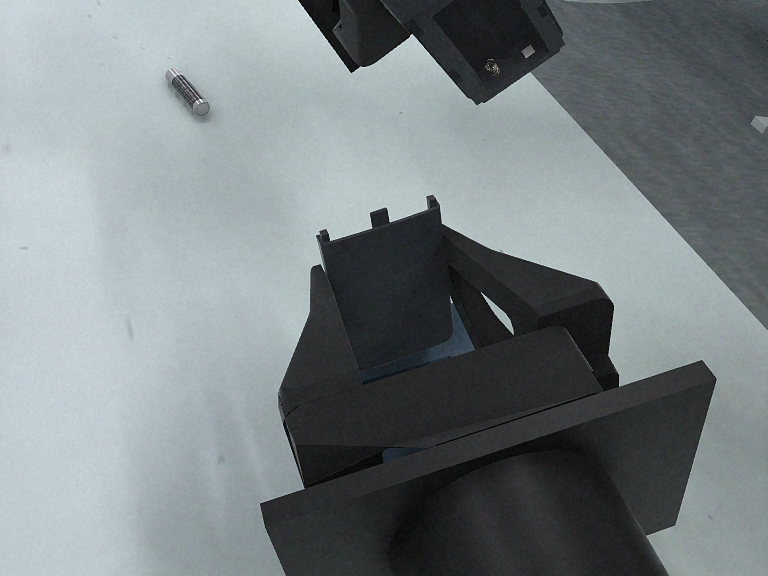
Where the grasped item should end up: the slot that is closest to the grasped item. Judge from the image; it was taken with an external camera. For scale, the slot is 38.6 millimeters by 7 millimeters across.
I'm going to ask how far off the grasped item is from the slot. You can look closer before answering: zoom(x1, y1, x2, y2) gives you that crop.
zoom(240, 130, 520, 410)
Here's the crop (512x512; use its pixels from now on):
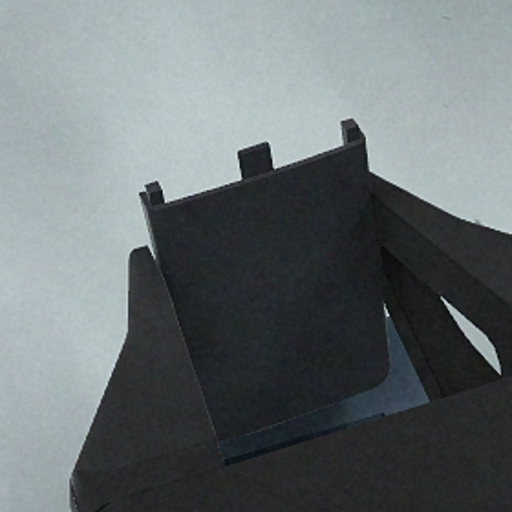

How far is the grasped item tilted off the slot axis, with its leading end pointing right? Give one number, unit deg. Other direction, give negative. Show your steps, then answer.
Leading end at (297,408)
50 mm back along its center line: (260,203)
If it were straight, that would be at (306,239)
The difference has a component of 48.0 px left
At about 6.12 px/mm, that's 48.0 / 6.12 = 7.8 mm
Its back end leans asin(7.8 / 50) = 9° that way, so its leading end points right
Final answer: 9

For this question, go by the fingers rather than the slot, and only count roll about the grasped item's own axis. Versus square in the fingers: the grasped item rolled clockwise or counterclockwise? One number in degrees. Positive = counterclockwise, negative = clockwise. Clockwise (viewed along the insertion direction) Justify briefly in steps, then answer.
Across its leading end, its midline runs from (208,439) to (384,377)
Square in the fingers, that would run from (207,437) to (386,380)
So it's rolled about 2° counterclockwise
Final answer: 2

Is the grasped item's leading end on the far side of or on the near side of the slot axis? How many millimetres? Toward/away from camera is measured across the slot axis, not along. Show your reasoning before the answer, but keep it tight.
Leading end at (297,408), slot at (297,454)
Gap along the axis ≈ 11.5 mm
Pushed straight in, it lands at (295,440)
Its miss has a component of 13.3 px to the far side
Scale that way ≈ 4.44 px/mm
Offset = 13.3 / 4.44 = 3.0 mm
Final answer: 3.0 mm to the far side

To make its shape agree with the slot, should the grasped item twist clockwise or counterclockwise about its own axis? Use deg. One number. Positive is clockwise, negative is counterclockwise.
0

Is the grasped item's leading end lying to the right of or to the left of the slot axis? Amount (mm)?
0.5 mm left

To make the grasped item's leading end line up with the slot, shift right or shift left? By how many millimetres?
0.5 mm right

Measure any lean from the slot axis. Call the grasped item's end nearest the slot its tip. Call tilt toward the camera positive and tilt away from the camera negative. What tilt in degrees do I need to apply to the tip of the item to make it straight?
-10°

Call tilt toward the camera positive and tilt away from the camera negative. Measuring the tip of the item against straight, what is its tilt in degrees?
+10°

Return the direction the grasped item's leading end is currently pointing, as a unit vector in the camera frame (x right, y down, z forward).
[0.14, 0.73, 0.67]
